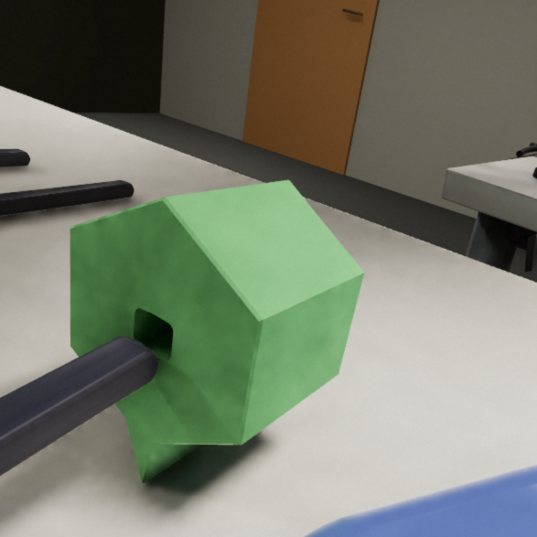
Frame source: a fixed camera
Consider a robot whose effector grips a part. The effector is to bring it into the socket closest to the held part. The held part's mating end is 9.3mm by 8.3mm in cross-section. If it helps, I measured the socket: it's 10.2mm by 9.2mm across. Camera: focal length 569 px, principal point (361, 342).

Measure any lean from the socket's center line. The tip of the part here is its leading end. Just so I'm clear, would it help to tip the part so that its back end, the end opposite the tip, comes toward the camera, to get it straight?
Yes

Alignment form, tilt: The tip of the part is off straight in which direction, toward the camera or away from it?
The tip is off straight by 5.0° toward the camera.

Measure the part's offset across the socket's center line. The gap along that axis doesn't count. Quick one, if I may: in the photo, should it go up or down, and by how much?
Up, 2.7 mm

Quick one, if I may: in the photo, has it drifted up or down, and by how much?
Down, 2.7 mm

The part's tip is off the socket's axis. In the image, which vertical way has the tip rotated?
Up

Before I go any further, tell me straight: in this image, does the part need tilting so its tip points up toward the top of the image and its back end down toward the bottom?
No

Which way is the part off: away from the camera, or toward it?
away

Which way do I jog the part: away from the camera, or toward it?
toward

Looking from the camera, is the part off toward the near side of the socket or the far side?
Far side
